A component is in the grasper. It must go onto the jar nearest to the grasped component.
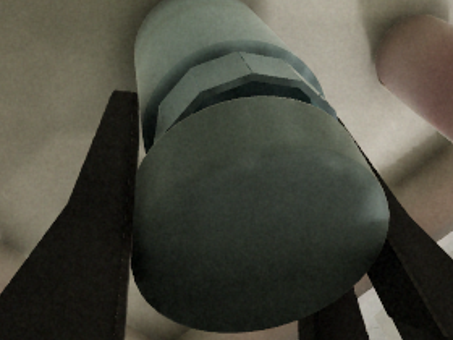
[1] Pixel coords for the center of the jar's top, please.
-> (256, 164)
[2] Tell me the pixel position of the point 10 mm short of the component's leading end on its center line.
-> (262, 230)
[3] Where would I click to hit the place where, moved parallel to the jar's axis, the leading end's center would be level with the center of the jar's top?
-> (246, 179)
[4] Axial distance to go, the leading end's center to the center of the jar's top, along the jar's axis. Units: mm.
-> 4.8 mm
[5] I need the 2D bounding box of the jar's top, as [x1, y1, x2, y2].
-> [158, 74, 343, 239]
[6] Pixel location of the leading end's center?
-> (251, 192)
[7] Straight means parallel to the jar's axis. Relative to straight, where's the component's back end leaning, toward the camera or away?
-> It's leaning away from the camera.
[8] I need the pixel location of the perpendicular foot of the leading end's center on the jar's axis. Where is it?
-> (262, 176)
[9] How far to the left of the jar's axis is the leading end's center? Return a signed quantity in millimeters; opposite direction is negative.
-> +3.0
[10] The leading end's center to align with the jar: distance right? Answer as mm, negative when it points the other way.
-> +3.0
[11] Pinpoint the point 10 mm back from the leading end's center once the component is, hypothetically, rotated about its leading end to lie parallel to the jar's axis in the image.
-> (265, 223)
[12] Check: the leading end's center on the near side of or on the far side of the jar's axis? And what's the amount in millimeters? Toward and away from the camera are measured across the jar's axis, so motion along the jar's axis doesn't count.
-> 2.1 mm to the far side
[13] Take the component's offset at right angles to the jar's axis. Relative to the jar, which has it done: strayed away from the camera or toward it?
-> away
